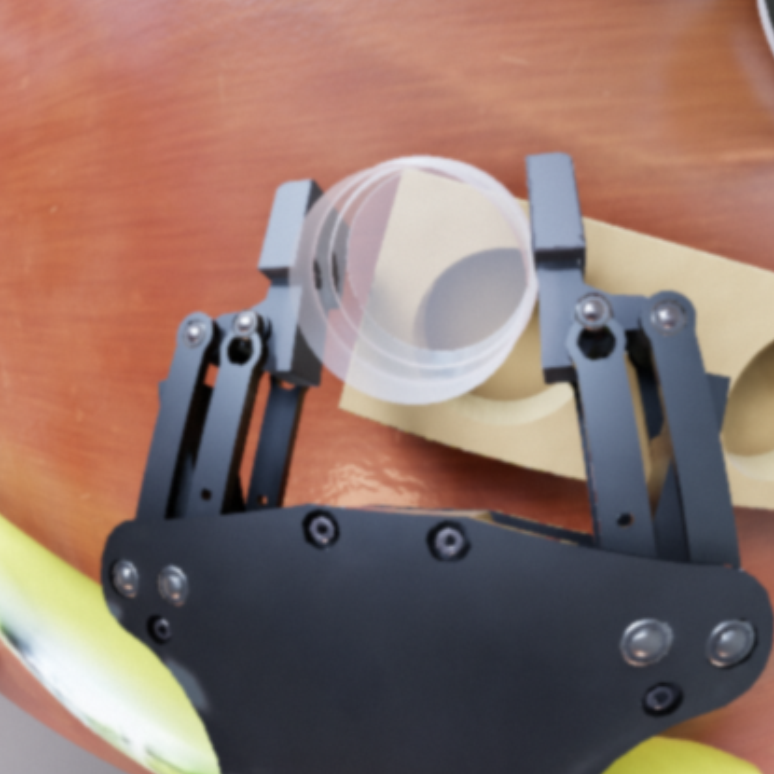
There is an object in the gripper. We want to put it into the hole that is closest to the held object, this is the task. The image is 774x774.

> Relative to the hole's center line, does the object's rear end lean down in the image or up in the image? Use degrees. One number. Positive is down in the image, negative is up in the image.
3.9

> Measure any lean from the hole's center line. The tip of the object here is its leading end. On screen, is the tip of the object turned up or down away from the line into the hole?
up

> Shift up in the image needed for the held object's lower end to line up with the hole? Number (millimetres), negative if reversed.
-17.3

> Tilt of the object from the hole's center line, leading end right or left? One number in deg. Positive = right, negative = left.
3.1

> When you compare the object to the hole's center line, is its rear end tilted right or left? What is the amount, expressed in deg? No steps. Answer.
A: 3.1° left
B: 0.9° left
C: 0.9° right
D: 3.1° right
A

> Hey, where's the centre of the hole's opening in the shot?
[504, 340]

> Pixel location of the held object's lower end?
[436, 261]

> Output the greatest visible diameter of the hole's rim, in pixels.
185 px

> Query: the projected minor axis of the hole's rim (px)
177 px

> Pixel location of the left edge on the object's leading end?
[346, 258]

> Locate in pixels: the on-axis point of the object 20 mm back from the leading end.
[408, 283]

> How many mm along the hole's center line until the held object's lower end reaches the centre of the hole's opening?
Hard to tell from nearly end-on: roughly 2 to 13 mm. A look from the side would help.

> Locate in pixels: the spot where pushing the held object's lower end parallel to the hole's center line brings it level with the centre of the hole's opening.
[443, 256]

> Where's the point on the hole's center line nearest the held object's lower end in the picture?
[504, 354]

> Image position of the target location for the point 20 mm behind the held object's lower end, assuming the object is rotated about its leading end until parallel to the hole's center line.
[416, 274]

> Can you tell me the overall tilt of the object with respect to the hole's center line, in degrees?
4.9°
